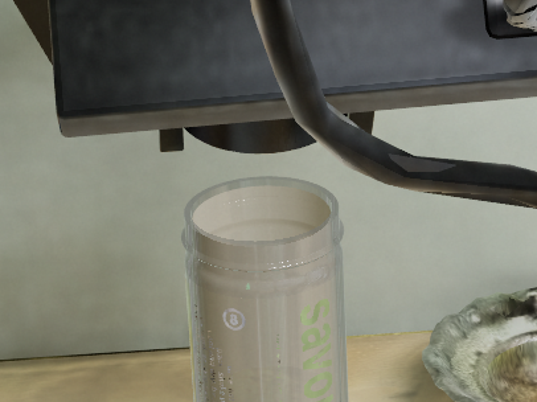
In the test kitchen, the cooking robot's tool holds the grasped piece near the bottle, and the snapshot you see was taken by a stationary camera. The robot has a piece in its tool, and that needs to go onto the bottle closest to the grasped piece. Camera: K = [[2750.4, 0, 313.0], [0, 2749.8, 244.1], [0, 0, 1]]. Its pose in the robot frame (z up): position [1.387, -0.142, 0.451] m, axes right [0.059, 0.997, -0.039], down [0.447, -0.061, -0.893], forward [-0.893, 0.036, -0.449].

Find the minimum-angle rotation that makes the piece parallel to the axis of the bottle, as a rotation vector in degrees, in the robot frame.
[0, -10, 0]
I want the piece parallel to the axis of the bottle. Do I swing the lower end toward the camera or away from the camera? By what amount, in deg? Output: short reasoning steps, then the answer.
Lower end at [263, 103]
10 mm back along its center line: [262, 74]
If it were straight, that would be at [261, 71]
The difference has a component of 2.5 px toward the camera
At about 1.37 px/mm, that's 2.5 / 1.37 = 1.8 mm
Its rear end leans asin(1.8 / 10) = 10° that way, so its lower end points away from the camera
Answer: toward, 10°
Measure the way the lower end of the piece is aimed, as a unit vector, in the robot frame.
[-0.18, 0.00, -0.98]
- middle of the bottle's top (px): [261, 209]
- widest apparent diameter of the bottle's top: 155 px
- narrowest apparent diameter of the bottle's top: 67 px
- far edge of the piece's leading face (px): [260, 55]
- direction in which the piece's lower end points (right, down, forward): [0.03, 0.80, 0.60]
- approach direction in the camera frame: [0.04, 0.89, 0.45]
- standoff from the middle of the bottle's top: 34.0 mm
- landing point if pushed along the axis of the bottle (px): [268, 209]
